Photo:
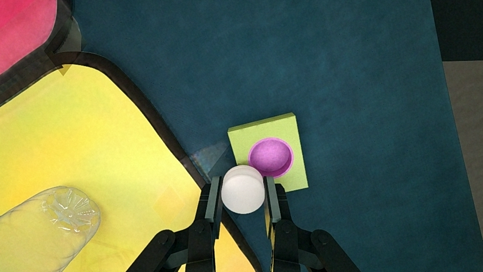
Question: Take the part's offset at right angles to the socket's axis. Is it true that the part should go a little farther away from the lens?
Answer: No

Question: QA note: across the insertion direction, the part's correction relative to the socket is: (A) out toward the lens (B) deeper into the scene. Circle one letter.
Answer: A

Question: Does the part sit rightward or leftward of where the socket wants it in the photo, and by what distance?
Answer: Leftward, 24 mm

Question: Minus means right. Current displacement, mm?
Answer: 24 mm

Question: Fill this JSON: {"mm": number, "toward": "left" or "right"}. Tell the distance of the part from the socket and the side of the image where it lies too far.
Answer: {"mm": 24, "toward": "left"}
